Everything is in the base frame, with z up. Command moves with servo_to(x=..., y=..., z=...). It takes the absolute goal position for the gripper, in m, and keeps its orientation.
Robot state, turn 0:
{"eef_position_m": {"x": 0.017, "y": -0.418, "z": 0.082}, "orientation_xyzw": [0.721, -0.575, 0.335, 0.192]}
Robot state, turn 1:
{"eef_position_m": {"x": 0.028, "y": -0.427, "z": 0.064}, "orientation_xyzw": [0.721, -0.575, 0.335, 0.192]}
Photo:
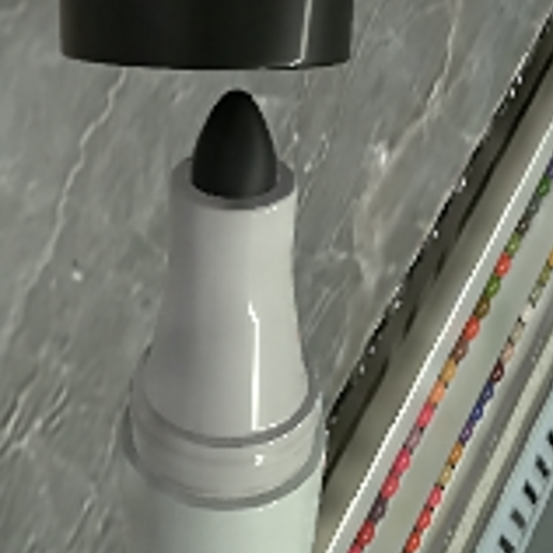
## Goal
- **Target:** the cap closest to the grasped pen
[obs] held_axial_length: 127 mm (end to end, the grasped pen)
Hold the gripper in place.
servo_to(x=0.028, y=-0.427, z=0.064)
